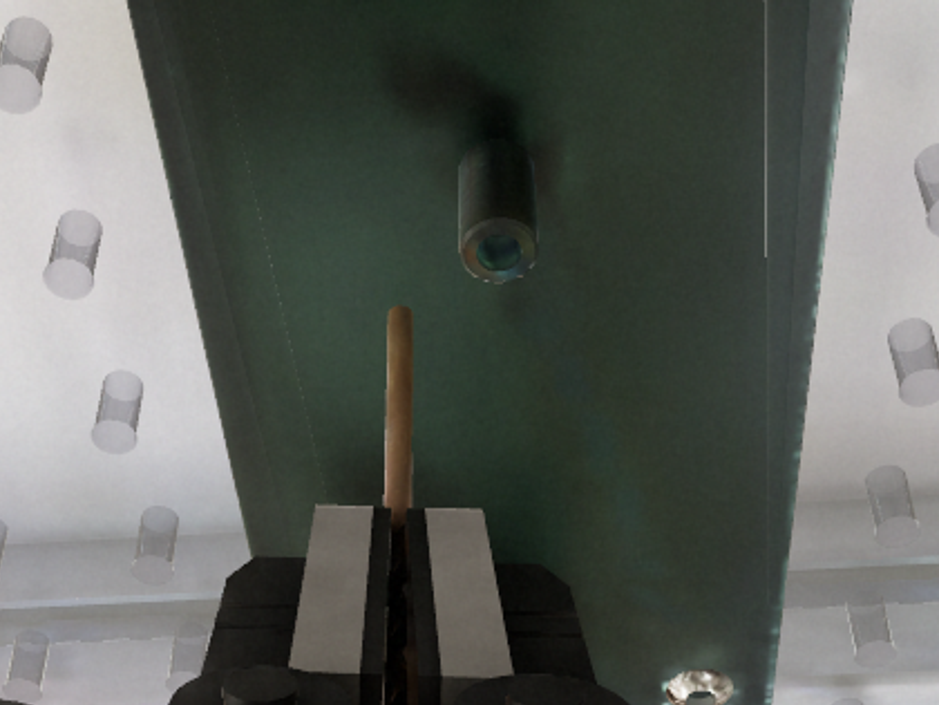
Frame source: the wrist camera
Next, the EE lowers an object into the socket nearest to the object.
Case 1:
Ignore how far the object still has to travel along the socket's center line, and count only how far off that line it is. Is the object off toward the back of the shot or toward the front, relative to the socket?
Toward the back
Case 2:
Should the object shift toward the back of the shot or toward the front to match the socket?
Toward the front
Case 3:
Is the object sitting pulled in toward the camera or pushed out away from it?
Pushed out away from the camera, 1 mm.
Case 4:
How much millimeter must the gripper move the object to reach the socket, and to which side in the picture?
10 mm to the right
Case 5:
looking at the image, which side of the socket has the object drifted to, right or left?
left
